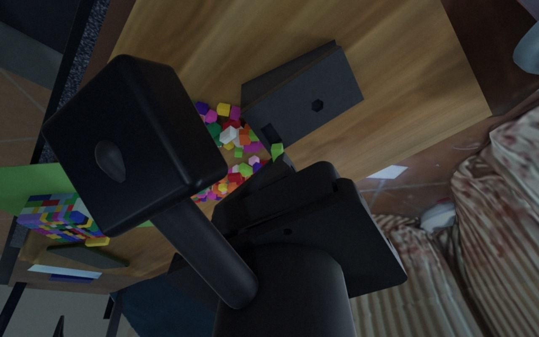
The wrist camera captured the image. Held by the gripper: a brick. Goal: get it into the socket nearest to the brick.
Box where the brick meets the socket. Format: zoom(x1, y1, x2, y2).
zoom(230, 110, 330, 210)
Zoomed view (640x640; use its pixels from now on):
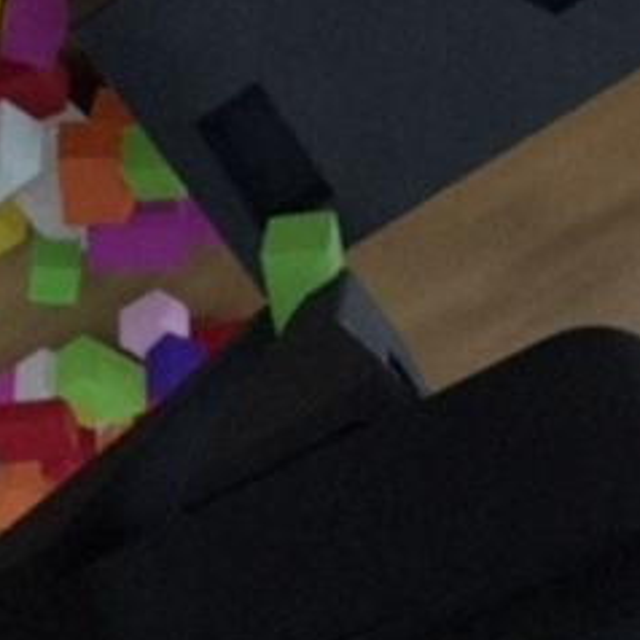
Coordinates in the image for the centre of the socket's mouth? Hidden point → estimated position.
[261, 162]
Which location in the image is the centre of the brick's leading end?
[312, 272]
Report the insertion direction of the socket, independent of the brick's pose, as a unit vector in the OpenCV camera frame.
[-0.11, -0.49, 0.86]
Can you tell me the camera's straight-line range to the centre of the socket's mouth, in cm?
21.2 cm
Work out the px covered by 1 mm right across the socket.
7.9
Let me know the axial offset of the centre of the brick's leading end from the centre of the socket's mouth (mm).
14
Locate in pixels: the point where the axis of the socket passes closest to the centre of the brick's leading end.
[274, 205]
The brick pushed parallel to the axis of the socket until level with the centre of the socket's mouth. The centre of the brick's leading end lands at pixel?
[297, 226]
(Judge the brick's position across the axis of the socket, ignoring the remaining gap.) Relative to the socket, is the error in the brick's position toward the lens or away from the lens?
Away from the lens
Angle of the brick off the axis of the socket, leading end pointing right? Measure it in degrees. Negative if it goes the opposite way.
13
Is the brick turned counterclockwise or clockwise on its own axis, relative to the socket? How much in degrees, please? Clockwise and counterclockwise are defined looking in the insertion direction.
22° clockwise
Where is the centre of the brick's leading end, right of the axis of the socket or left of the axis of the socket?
right
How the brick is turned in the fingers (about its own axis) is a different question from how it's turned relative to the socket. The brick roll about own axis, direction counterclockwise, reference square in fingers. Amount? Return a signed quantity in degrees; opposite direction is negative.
-23
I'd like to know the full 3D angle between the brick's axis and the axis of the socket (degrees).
13
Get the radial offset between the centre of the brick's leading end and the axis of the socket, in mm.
10
